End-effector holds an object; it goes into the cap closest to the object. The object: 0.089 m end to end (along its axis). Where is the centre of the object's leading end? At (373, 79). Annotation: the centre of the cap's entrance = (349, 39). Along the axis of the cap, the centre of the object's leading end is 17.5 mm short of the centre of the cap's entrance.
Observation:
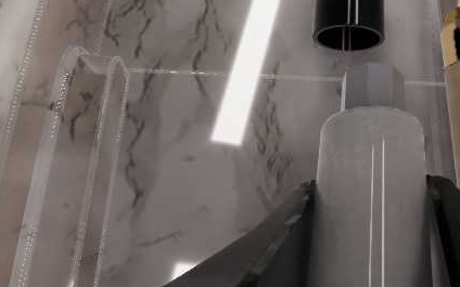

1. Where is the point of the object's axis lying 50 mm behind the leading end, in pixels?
(371, 223)

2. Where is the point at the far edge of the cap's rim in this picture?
(349, 50)

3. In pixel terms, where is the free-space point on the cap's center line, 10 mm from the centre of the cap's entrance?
(348, 63)

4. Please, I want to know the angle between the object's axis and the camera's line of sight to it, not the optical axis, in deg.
58.2°

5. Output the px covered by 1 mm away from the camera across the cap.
1.0

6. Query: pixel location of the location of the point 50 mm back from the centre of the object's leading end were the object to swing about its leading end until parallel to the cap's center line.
(373, 228)

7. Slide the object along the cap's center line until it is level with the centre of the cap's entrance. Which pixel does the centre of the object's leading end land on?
(373, 35)

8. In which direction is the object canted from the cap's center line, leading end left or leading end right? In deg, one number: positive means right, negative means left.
+1.2

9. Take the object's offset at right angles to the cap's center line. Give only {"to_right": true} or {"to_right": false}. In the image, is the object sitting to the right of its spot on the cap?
{"to_right": true}

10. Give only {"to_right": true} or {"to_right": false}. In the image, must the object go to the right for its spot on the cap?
{"to_right": false}

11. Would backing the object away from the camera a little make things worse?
No

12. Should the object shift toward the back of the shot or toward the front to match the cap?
Toward the back

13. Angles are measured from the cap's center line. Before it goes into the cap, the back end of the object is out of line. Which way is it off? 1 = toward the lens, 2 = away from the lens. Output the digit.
1
